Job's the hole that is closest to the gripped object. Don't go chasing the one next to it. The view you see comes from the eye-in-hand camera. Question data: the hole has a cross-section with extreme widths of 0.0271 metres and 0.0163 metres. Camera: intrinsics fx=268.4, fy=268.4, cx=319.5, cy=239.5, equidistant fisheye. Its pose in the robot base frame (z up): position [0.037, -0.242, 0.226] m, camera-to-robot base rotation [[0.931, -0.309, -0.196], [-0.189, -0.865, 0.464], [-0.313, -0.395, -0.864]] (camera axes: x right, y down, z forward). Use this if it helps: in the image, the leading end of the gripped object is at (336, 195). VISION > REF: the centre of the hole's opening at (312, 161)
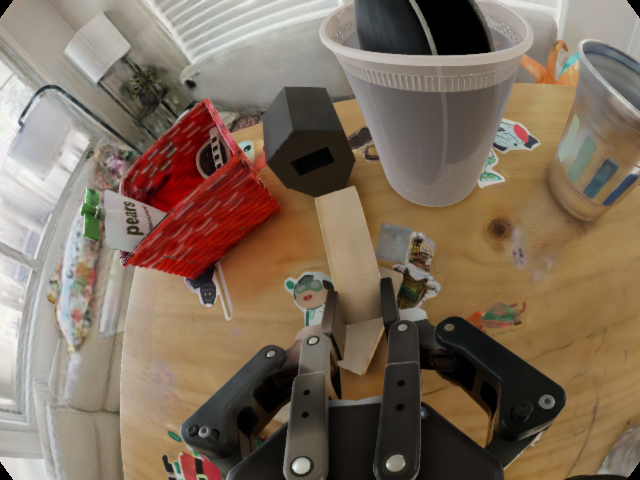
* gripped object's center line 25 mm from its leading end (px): (346, 233)
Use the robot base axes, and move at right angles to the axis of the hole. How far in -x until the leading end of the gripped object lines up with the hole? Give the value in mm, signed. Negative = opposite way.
9
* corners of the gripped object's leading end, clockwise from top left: (313, 197), (354, 185), (358, 194), (320, 205)
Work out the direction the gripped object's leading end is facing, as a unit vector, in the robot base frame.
[0.04, 0.98, 0.20]
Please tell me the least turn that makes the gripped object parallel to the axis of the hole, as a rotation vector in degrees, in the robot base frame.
[-11, 0, 3]
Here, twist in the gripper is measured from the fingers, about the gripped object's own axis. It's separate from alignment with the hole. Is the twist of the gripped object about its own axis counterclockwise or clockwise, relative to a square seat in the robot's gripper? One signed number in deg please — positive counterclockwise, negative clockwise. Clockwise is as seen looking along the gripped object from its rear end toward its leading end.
1
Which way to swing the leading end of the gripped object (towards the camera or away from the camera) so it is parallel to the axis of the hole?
away
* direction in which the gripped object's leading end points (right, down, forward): [-0.20, -0.94, 0.28]
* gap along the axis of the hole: 32 mm
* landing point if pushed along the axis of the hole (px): (326, 160)
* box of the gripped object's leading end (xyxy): [313, 185, 358, 205]
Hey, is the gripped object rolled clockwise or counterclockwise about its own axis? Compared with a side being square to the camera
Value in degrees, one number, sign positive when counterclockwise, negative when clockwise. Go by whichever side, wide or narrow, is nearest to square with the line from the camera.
7
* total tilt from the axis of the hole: 12°
